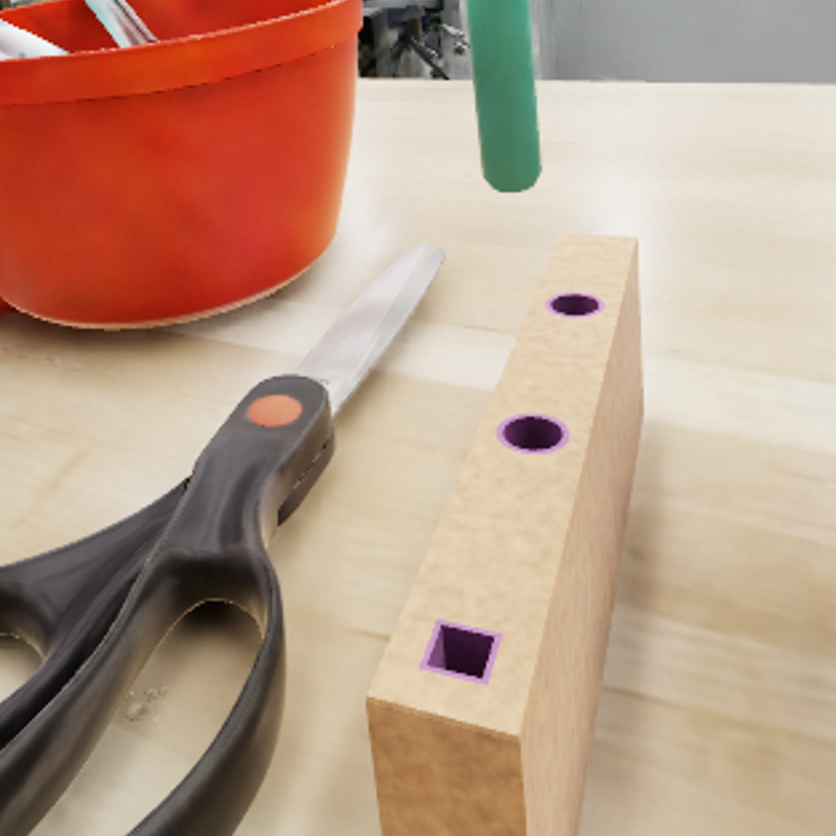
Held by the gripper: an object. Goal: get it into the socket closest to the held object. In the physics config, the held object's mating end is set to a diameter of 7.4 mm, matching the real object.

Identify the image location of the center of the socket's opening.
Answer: [532, 433]

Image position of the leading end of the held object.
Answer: [512, 184]

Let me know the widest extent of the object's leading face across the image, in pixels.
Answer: 59

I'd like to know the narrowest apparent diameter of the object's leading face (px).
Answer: 22

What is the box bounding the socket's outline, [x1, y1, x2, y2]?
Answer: [502, 416, 563, 450]

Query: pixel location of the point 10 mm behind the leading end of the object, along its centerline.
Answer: [506, 109]

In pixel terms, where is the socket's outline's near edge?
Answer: [533, 450]

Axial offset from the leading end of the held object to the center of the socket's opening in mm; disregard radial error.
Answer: 37 mm

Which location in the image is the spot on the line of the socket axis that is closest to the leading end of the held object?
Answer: [515, 176]

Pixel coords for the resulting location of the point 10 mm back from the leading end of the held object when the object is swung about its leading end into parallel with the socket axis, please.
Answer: [507, 107]

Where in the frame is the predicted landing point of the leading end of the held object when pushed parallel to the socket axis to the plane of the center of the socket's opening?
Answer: [530, 444]

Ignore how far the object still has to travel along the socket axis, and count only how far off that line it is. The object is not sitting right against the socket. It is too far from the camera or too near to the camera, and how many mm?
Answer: Too near to the camera, by 3 mm.
